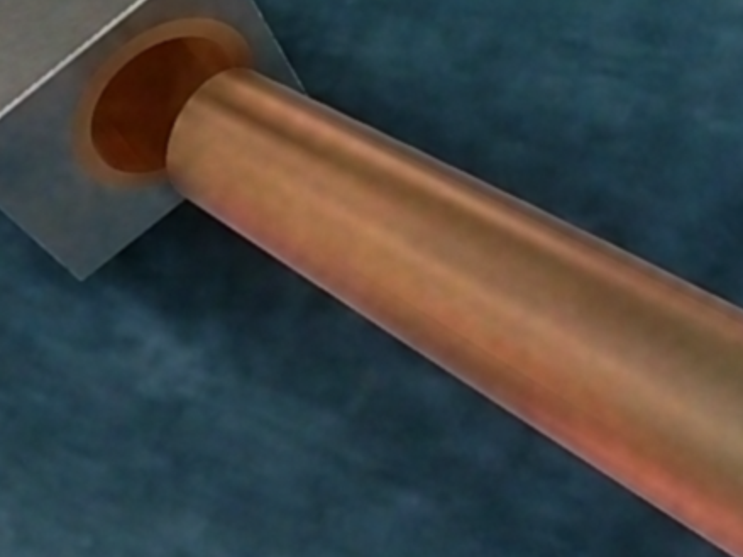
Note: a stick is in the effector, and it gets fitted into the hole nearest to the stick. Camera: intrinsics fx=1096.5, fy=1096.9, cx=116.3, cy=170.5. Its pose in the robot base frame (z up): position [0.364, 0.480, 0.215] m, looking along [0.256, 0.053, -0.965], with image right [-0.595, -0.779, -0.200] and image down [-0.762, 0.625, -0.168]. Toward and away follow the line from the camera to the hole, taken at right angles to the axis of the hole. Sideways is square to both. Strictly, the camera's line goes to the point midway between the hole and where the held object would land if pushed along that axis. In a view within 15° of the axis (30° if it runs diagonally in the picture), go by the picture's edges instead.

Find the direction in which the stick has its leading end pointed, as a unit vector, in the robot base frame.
[0.87, 0.27, -0.41]

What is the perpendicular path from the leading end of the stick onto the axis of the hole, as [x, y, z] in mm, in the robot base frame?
[3.1, 4.0, 6.3]

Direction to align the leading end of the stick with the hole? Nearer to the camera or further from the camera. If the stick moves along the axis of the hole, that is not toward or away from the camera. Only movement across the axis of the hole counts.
nearer

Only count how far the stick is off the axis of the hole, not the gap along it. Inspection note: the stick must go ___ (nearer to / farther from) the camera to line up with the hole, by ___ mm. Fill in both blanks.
Nearer to, 7 mm

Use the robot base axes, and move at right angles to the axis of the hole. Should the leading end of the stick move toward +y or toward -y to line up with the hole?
+y

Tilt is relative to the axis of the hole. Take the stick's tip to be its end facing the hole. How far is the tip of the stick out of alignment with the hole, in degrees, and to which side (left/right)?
16 degrees, left

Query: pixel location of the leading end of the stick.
(216, 132)

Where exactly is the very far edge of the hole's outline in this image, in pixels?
(199, 147)

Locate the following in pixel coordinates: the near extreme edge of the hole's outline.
(126, 62)

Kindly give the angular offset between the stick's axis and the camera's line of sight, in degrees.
54

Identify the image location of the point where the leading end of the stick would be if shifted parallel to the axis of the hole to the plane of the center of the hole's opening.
(201, 115)
